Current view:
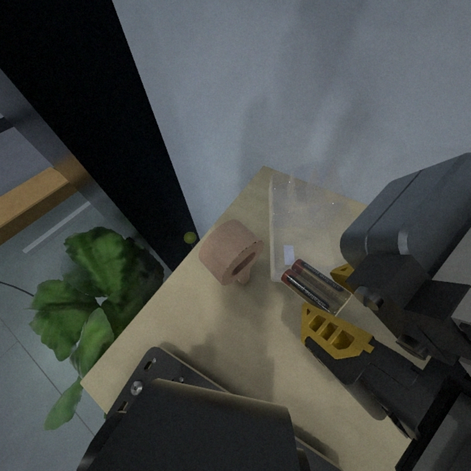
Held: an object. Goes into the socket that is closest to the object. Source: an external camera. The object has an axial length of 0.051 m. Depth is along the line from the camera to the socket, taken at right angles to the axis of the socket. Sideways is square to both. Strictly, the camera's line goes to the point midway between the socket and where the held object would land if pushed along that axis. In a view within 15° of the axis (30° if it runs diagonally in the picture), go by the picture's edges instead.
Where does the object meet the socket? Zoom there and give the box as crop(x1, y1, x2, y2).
crop(200, 210, 390, 400)
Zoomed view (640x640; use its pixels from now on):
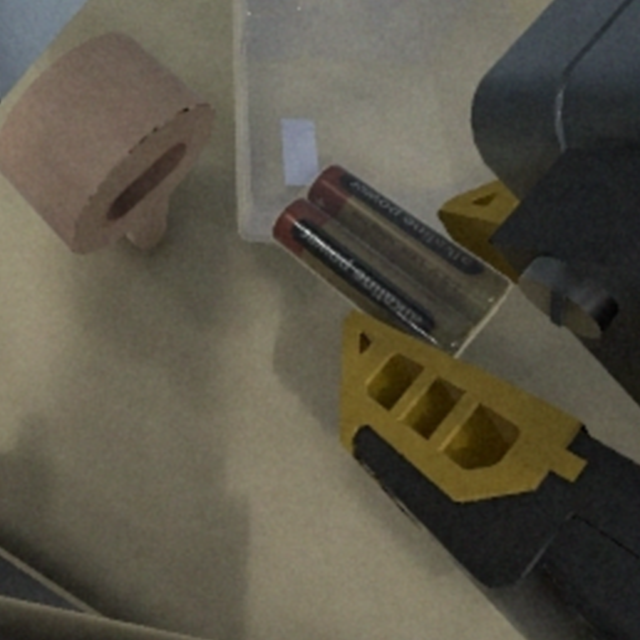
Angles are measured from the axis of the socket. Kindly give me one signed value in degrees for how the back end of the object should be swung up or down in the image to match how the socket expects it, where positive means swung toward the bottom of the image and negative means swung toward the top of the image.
+3°
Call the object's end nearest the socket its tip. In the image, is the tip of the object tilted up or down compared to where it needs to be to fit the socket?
down
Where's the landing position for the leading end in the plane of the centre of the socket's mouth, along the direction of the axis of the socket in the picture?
(205, 114)
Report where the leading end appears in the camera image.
(301, 196)
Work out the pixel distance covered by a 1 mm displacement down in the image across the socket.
3.3
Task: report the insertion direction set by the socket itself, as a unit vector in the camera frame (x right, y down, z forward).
[-0.68, -0.62, 0.40]
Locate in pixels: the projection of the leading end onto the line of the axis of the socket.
(237, 269)
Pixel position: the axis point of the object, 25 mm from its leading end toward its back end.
(381, 256)
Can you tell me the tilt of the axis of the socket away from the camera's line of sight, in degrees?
74
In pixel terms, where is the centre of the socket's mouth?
(147, 182)
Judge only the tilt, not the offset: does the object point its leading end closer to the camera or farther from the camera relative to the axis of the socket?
Farther
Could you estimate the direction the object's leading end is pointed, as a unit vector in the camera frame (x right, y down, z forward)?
[-0.63, -0.50, 0.59]
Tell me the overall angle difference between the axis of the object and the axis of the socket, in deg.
13
